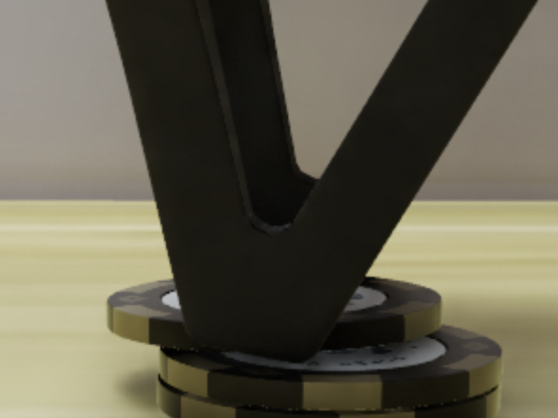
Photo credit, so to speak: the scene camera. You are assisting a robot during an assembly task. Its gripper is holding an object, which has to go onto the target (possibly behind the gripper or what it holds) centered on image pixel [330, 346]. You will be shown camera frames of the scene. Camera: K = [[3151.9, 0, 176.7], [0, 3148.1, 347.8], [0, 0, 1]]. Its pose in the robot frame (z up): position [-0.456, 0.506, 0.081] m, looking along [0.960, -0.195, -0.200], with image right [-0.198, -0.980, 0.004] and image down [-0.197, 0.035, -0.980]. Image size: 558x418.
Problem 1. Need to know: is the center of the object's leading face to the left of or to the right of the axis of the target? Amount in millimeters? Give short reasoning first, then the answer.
Leading end at [274, 324], target at [330, 346]
Gap along the axis ≈ 0.8 mm
Pushed straight on, it lands at [274, 330]
Its miss has a component of 56.6 px to the left
Scale that way ≈ 8.44 px/mm
Offset = 56.6 / 8.44 = 6.7 mm
So: Left, 6.7 mm
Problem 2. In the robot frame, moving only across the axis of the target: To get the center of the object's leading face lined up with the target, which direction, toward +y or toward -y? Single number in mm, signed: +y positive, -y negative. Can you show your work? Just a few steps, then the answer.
Move to the right ≈ 6.7 mm, along [-0.24, -0.97, 0.00]
Move further from the camera ≈ -8.8 mm, along [0.97, -0.24, 0.00]
y: 6.7 × -0.97 + -8.8 × -0.24 = -4.4 mm
So: -4.4
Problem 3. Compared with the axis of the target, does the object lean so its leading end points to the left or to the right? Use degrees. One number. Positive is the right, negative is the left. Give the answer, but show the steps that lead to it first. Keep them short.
Leading end at [274, 324]
10 mm back along its center line: [273, 241]
If it were straight, that would be at [275, 242]
The difference has a component of 1.6 px to the left
At about 8.38 px/mm, that's 1.6 / 8.38 = 0.2 mm
Its rear end leans asin(0.2 / 10) = 1° that way, so its leading end points to the right
So: +1
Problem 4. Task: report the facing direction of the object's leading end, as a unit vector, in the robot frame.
[-0.03, -0.01, -1.00]
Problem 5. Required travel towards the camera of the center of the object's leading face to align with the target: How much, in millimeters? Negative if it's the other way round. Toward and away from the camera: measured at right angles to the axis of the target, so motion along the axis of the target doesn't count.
+8.8
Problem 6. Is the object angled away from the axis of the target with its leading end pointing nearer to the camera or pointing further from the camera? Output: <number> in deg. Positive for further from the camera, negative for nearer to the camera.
-1
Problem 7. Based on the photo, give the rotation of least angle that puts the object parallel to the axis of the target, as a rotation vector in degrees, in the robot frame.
[1, -2, 0]
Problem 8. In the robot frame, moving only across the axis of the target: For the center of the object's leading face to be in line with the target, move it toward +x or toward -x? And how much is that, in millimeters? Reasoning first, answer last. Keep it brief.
Move to the right ≈ 6.7 mm, along [-0.24, -0.97, 0.00]
Move further from the camera ≈ -8.8 mm, along [0.97, -0.24, 0.00]
x: 6.7 × -0.24 + -8.8 × 0.97 = -10.1 mm
So: -x, 10.1 mm
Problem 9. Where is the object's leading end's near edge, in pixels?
[272, 353]
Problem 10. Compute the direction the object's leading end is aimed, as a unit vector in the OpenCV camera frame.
[0.01, 0.98, 0.17]
